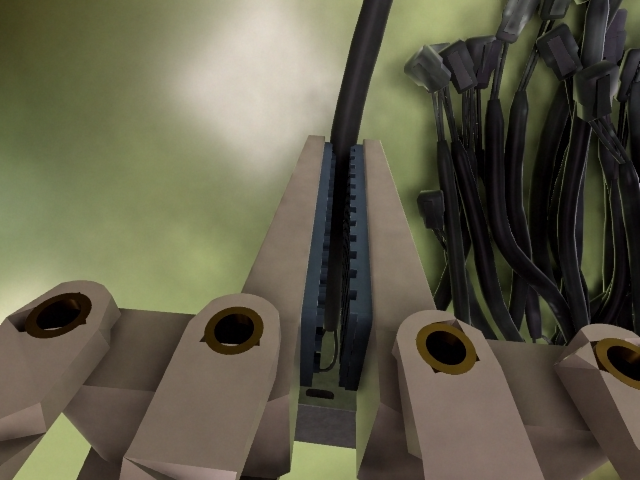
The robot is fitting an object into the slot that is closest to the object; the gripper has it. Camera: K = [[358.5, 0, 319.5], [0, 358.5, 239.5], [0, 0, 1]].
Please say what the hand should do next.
Tilt the object's tail end 3 degrees to the far side, pivoting on its leading end. Shift the object 0.8 mm right. Then push it straight in.

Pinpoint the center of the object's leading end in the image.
[321, 371]

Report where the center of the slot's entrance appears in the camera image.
[319, 393]

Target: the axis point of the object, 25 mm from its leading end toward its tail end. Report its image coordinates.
[328, 324]

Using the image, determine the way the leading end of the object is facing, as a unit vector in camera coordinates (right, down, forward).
[-0.10, 0.84, 0.53]

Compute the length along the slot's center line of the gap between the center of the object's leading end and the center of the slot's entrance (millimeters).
12.3

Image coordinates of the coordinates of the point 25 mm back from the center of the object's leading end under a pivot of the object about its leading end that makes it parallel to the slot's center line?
[329, 321]

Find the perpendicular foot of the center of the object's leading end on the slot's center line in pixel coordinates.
[323, 372]

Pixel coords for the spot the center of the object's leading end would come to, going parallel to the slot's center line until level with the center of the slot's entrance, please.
[317, 393]
